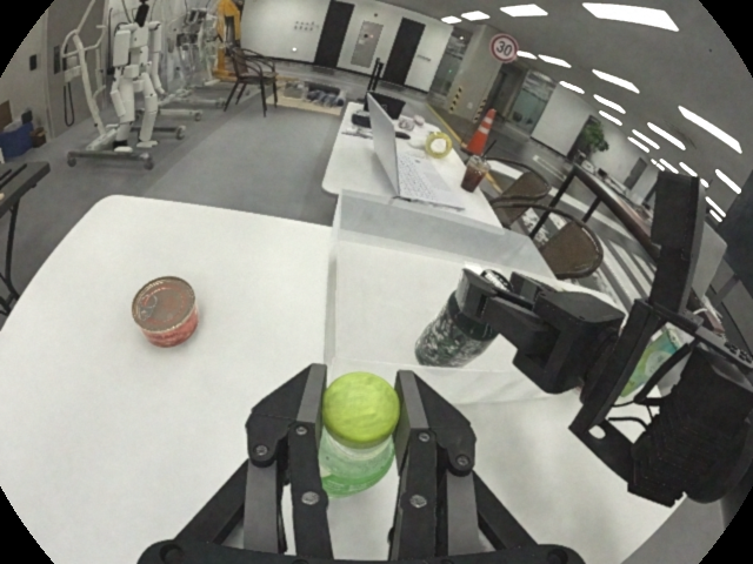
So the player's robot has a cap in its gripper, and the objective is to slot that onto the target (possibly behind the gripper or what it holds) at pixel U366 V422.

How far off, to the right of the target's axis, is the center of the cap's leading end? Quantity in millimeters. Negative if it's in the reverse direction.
-6.5
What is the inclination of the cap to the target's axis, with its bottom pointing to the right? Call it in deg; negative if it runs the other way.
10
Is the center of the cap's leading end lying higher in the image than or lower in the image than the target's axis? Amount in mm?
lower, 1.0 mm
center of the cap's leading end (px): (359, 414)
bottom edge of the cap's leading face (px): (358, 449)
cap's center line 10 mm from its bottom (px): (361, 405)
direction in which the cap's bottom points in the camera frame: [-0.10, 0.71, 0.70]
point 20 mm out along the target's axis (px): (379, 408)
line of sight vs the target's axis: 22°
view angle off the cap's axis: 20°
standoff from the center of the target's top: 13.8 mm
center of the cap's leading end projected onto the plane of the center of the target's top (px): (352, 423)
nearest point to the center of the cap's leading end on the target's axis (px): (375, 413)
